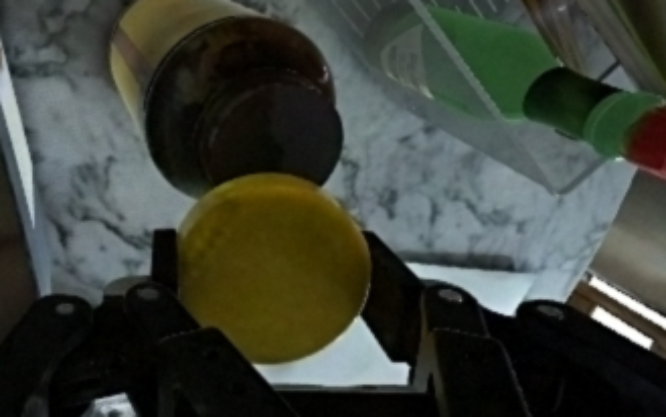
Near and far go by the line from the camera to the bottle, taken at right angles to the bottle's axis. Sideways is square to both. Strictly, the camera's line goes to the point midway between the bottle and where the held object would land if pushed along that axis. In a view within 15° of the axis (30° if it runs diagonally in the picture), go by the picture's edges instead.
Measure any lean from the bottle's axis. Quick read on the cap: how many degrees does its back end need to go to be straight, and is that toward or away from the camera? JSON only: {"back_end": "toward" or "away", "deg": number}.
{"back_end": "away", "deg": 15}
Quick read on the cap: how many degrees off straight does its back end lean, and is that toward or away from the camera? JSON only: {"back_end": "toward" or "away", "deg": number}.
{"back_end": "toward", "deg": 15}
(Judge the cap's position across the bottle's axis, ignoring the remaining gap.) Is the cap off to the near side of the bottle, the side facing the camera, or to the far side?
far
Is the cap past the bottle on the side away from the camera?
Yes
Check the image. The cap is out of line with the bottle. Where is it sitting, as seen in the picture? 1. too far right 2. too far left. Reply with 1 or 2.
2
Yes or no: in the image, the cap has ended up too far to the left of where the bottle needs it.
Yes
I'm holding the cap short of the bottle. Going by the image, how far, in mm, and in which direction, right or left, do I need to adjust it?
25.8 mm, right
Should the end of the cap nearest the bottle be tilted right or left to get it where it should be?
left
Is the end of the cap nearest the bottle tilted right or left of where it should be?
right
